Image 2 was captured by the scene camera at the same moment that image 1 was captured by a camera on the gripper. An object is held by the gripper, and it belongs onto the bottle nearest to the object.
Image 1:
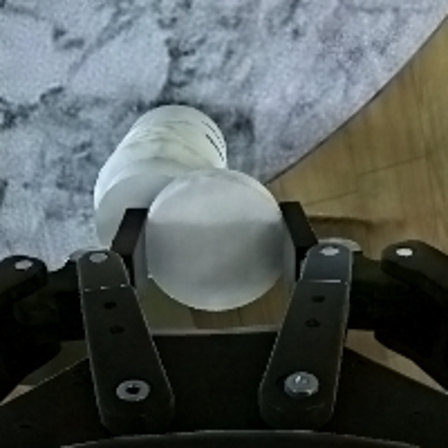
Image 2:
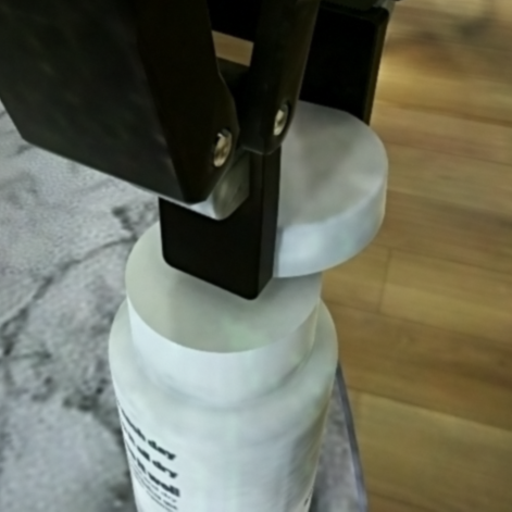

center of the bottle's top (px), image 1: (153, 228)
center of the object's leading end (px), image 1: (215, 234)
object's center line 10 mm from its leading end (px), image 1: (214, 245)
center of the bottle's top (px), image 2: (223, 269)
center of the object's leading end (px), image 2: (277, 202)
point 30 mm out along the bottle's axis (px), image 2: (224, 157)
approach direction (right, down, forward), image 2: [-0.01, 0.73, 0.68]
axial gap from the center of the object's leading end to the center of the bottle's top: 0.26 cm
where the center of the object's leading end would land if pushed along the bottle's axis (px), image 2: (276, 210)
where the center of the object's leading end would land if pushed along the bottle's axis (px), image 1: (215, 231)

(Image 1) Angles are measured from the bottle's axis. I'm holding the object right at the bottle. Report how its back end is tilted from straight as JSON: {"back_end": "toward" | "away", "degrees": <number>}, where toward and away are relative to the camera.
{"back_end": "toward", "degrees": 5}

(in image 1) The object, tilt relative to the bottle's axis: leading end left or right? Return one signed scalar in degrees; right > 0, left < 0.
1

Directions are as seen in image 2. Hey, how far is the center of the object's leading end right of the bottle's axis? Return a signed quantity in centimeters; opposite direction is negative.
1.07
